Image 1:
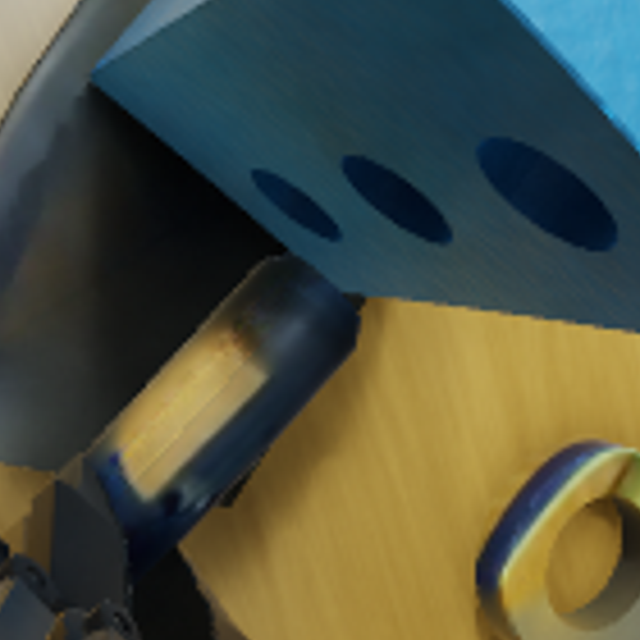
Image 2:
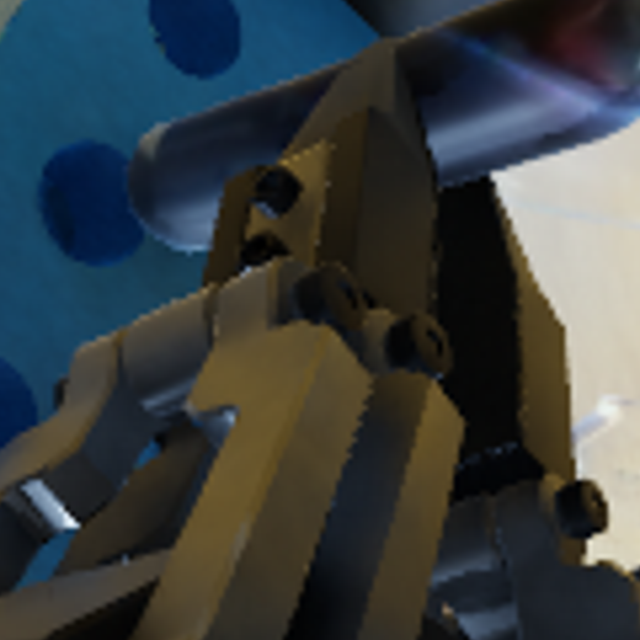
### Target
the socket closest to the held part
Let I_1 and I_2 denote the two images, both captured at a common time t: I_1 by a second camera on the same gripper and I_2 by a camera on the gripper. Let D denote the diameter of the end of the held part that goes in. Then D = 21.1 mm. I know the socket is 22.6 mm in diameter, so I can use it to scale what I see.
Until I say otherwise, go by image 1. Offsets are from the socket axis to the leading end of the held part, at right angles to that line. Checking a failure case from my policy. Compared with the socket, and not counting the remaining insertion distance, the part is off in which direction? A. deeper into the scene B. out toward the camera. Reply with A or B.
B

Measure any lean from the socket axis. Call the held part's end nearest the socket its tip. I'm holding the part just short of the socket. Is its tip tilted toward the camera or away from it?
Toward the camera.

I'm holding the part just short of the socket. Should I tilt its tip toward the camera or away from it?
Away from the camera.

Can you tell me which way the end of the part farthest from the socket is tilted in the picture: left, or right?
Left

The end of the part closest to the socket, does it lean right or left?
It leans right.
